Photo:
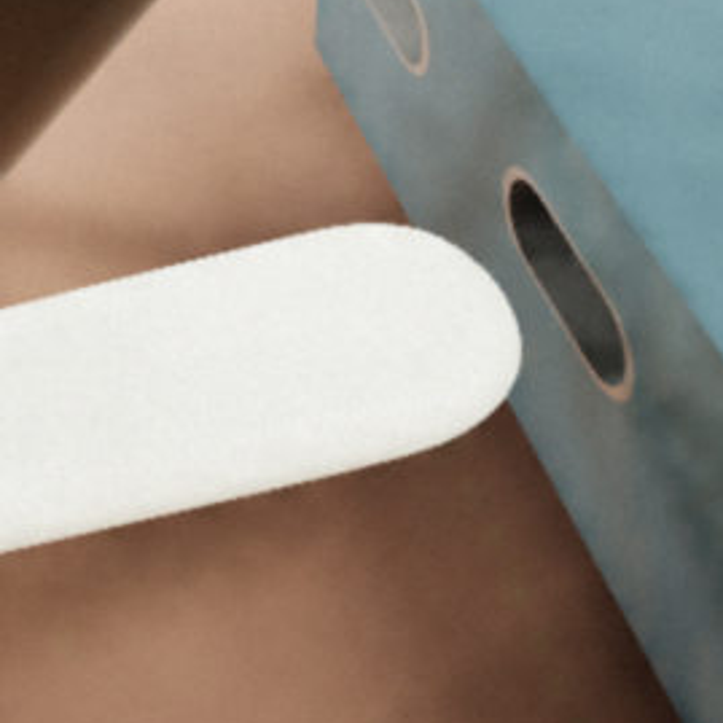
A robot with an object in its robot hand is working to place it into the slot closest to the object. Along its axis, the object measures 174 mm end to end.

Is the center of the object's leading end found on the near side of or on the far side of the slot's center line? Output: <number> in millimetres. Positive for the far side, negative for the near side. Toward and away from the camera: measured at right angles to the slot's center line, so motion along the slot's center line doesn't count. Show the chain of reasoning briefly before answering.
Leading end at (502, 301), slot at (563, 278)
Gap along the axis ≈ 8.0 mm
Pushed straight in, it lands at (584, 279)
Its miss has a component of 20.5 px to the near side
Scale that way ≈ 4.25 px/mm
Offset = 20.5 / 4.25 = 4.8 mm
Answer: -4.8

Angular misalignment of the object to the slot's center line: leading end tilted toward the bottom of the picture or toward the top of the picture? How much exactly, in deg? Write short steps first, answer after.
Leading end at (502, 301)
30 mm back along its center line: (135, 391)
If it were straight, that would be at (129, 399)
The difference has a component of 6.0 px toward the top of the picture
At about 13.38 px/mm, that's 6.0 / 13.38 = 0.4 mm
Its back end leans asin(0.4 / 30) = 1° that way, so its leading end points toward the bottom of the picture
Answer: 1 degree down

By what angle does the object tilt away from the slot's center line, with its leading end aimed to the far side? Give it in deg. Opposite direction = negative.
+6
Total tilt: 6 degrees
